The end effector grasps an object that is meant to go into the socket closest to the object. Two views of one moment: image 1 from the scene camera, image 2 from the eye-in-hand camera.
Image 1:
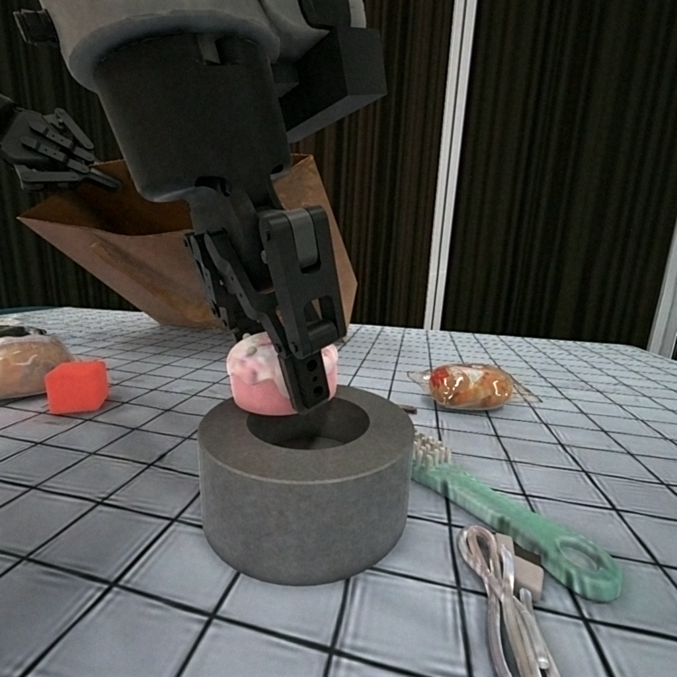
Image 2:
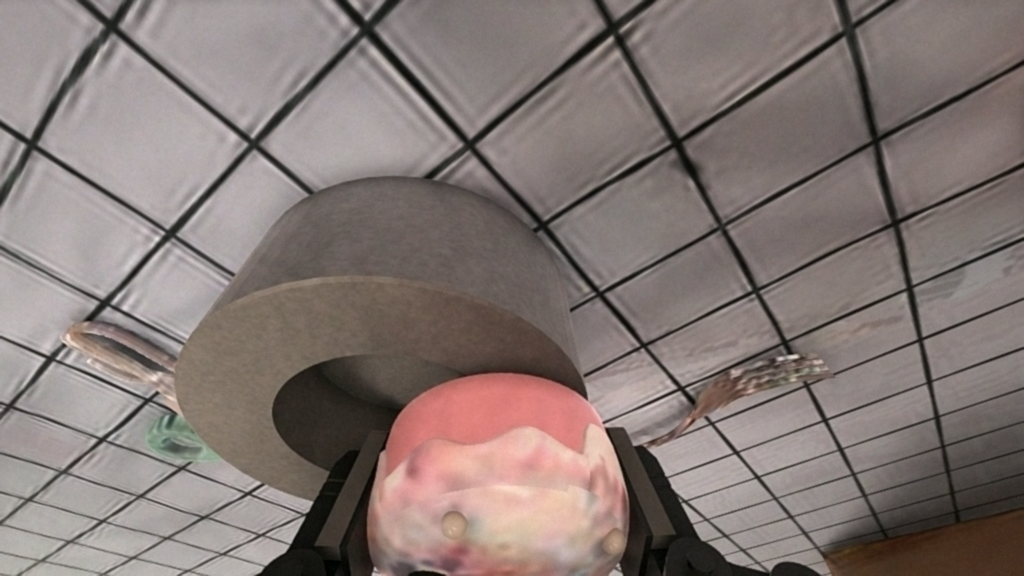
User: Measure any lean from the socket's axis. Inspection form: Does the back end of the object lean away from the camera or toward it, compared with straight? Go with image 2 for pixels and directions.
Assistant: The back end leans 5° toward the camera.

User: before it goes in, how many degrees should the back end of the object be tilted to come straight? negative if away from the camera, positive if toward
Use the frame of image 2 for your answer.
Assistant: -5°
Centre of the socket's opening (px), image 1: (309, 417)
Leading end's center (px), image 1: (286, 393)
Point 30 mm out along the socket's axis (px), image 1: (310, 366)
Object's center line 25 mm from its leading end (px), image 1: (283, 356)
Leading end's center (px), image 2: (498, 442)
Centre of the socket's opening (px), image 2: (394, 430)
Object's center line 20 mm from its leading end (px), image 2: (499, 507)
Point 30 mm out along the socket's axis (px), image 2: (373, 538)
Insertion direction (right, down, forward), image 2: [-0.04, -0.64, 0.77]
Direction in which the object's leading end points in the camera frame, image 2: [-0.04, -0.57, 0.82]
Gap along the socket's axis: 3.1 mm
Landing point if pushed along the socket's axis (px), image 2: (497, 433)
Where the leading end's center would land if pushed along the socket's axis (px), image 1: (286, 398)

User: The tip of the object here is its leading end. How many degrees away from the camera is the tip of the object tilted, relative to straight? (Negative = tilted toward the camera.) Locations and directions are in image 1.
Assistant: 2°
